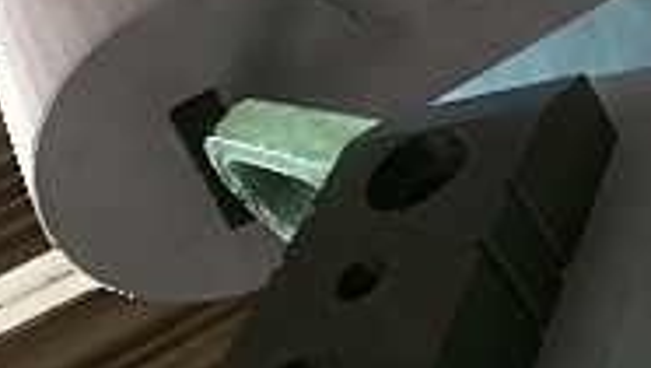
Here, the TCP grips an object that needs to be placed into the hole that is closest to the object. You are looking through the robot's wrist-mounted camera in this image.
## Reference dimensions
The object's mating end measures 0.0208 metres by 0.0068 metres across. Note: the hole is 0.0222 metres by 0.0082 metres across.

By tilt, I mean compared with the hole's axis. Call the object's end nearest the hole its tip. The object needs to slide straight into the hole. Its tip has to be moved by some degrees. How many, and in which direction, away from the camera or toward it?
18 degrees, toward the camera.

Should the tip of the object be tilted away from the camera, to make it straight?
No

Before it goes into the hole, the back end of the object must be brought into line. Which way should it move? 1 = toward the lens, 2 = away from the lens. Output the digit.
2

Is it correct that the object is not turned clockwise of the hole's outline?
Yes

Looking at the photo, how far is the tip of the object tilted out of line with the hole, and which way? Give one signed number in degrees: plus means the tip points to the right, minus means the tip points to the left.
-20°

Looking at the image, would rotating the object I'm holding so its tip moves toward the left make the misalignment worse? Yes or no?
Yes

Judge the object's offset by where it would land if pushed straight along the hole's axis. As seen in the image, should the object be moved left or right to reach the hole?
Left

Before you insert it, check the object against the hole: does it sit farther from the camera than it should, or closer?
Closer

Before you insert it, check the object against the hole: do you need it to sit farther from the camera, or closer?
Farther
